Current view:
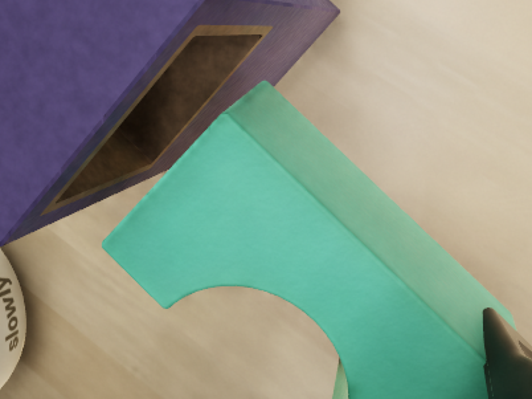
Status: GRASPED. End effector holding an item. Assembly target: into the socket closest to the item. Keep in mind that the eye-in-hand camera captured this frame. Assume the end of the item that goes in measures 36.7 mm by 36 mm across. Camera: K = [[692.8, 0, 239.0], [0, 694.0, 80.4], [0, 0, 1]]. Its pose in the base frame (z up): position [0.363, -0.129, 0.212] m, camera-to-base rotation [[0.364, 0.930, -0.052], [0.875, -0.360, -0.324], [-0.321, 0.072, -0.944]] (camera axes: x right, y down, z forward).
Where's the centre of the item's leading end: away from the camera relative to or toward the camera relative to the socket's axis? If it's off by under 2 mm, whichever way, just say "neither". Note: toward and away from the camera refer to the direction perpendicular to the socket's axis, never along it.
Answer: Away
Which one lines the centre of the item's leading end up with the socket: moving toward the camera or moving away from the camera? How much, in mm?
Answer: Toward, 3.8 mm
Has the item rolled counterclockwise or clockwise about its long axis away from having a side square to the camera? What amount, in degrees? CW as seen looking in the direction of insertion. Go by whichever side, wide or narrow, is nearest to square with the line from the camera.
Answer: Counterclockwise, 24 degrees
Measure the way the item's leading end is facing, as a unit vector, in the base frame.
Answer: [-0.91, -0.40, 0.13]
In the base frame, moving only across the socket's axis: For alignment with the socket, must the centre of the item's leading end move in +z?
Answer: Yes
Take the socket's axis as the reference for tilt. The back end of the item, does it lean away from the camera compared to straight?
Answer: Yes
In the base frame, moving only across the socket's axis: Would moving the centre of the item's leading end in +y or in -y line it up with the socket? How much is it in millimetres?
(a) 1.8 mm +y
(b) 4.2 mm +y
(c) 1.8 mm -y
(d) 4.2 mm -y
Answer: b
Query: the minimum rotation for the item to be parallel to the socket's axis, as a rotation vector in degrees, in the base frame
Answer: [3, -7, 1]
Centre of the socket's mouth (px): (169, 111)
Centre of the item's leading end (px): (188, 154)
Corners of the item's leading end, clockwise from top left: (223, 110), (264, 77), (162, 186), (97, 245)
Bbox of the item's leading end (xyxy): [97, 77, 264, 245]
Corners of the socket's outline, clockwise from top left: (194, 35), (264, 34), (151, 163), (54, 204)
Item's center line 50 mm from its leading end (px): (366, 327)
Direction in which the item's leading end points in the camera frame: [-0.72, -0.69, 0.06]
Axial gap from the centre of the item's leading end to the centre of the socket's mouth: 8.5 mm
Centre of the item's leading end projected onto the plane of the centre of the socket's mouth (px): (160, 125)
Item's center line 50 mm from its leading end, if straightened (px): (367, 338)
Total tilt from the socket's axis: 7 degrees
